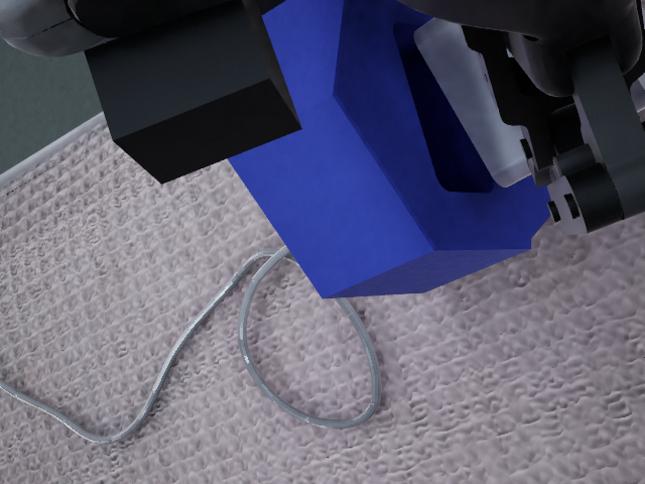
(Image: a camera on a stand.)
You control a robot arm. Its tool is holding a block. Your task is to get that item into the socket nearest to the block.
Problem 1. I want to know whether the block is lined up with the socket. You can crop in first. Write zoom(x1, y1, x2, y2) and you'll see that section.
zoom(325, 0, 645, 320)
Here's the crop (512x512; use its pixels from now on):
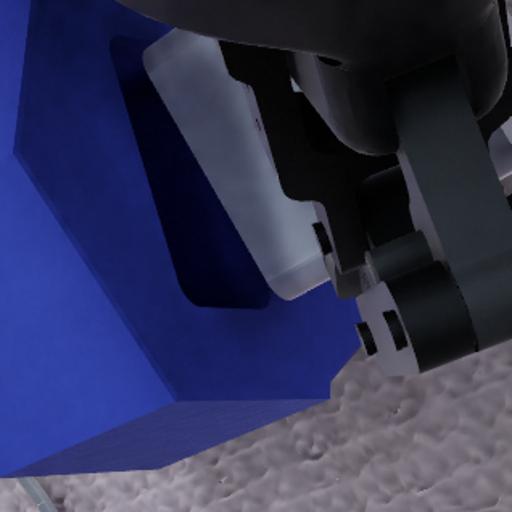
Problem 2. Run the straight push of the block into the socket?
No. Swing the block's tail end 5 degrees down in the image, pivoting on its leading end. Twist it 16 degrees clockwise, as seen from its tail end. Shift the block 2.7 mm up in the image and 2.5 mm closer to the camera. Then slide it straight in.
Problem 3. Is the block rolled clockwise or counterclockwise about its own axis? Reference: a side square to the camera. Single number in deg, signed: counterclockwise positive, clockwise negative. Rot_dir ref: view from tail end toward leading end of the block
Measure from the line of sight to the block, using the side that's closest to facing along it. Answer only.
-5
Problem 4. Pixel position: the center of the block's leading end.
(243, 163)
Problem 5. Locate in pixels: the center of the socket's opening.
(190, 172)
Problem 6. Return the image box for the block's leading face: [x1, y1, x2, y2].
[134, 30, 346, 305]
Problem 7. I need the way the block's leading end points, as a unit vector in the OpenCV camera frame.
[-0.68, 0.42, 0.60]
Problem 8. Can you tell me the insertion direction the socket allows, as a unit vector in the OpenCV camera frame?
[-0.72, 0.34, 0.61]
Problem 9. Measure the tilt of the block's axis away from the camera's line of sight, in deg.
61 degrees
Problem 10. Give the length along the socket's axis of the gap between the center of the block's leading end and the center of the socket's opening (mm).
8.7 mm
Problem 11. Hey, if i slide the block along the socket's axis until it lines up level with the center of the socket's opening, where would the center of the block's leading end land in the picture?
(204, 183)
